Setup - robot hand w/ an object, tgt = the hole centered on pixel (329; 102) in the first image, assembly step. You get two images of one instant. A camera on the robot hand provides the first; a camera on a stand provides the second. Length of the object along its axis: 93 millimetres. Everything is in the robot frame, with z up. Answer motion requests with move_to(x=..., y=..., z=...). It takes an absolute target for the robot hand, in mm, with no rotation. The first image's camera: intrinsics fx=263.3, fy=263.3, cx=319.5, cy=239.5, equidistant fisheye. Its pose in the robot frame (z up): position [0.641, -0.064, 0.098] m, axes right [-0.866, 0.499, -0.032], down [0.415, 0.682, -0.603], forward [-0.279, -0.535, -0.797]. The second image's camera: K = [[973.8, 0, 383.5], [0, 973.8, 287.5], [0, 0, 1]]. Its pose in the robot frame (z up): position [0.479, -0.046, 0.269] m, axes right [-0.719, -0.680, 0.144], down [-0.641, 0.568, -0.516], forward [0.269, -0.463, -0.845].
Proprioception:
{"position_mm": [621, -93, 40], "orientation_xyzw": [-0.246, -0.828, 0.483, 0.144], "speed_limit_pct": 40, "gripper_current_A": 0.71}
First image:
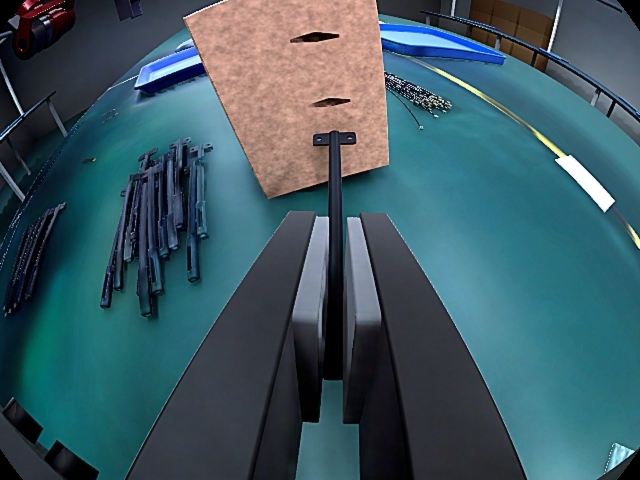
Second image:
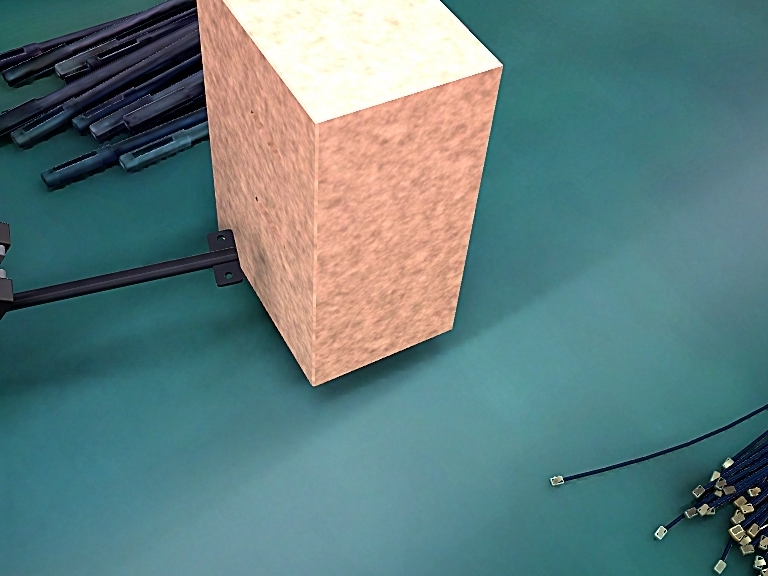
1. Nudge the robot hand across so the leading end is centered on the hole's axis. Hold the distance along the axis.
move_to(x=621, y=-93, z=51)
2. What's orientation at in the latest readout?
[-0.246, -0.828, 0.483, 0.144]
